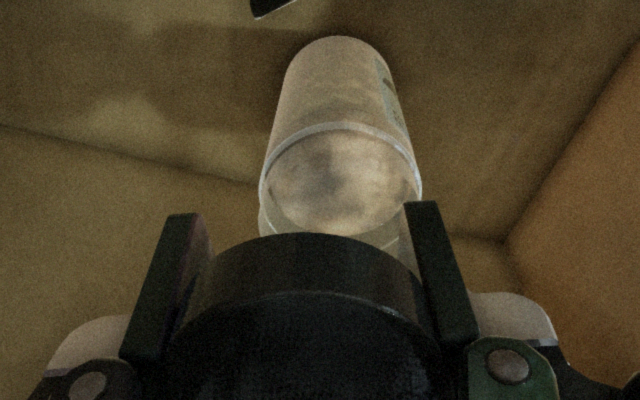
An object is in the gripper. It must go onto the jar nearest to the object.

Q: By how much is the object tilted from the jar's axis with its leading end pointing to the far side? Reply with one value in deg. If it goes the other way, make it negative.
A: -1
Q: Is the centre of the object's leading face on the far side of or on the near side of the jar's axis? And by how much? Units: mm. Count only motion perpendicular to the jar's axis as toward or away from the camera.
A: near side, 2.3 mm
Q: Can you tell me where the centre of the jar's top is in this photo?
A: [340, 227]
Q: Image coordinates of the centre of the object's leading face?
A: [306, 325]
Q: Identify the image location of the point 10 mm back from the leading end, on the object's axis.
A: [304, 374]
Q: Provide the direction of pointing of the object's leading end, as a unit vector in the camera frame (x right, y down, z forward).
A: [0.01, -0.59, 0.81]
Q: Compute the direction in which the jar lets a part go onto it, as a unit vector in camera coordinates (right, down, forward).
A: [0.01, -0.57, 0.82]
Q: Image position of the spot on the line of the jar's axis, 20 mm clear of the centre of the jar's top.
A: [342, 288]
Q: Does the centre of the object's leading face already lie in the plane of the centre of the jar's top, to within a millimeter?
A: no
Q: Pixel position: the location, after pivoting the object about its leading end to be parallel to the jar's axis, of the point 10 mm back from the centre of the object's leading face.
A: [304, 374]
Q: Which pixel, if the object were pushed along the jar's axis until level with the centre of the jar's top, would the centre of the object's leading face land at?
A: [311, 219]
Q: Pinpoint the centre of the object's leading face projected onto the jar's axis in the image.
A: [344, 334]
